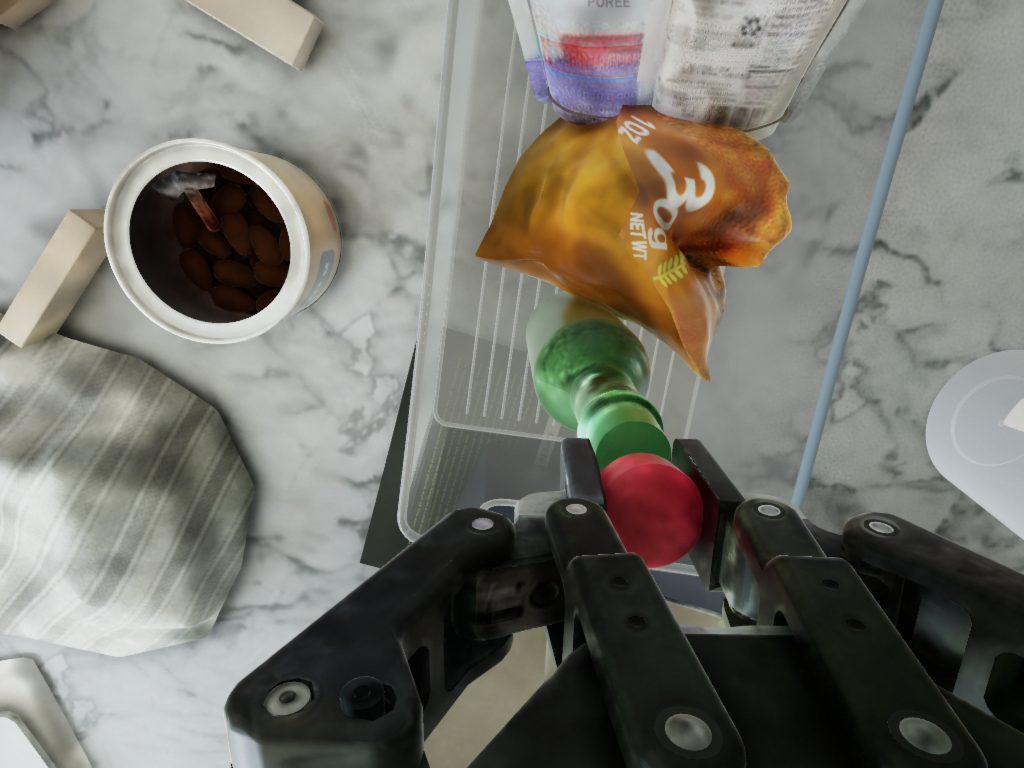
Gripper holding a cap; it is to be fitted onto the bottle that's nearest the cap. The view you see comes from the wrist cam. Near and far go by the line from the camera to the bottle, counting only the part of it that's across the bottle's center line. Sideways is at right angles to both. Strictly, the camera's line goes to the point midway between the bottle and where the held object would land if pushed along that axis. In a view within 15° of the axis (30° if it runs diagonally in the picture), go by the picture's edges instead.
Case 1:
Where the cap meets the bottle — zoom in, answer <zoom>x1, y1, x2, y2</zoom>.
<zoom>530, 380, 740, 590</zoom>
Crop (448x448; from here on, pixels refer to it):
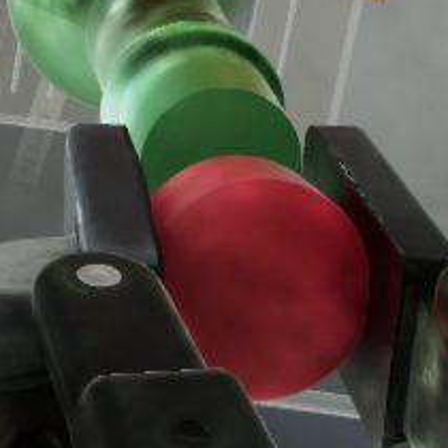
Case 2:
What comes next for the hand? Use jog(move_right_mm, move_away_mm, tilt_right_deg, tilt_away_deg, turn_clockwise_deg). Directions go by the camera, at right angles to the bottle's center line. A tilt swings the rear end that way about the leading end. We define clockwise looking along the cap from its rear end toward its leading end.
jog(3.5, -0.7, -5, 8, 0)
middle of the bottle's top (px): [220, 165]
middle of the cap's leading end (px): [232, 258]
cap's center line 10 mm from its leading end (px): [254, 284]
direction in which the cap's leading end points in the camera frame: [-0.03, -0.10, 0.99]
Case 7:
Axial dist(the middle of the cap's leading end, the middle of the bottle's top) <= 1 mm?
no
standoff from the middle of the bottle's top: 22.2 mm
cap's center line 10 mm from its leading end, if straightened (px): [252, 299]
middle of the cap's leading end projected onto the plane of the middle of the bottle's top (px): [197, 182]
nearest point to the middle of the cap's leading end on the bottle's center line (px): [258, 240]
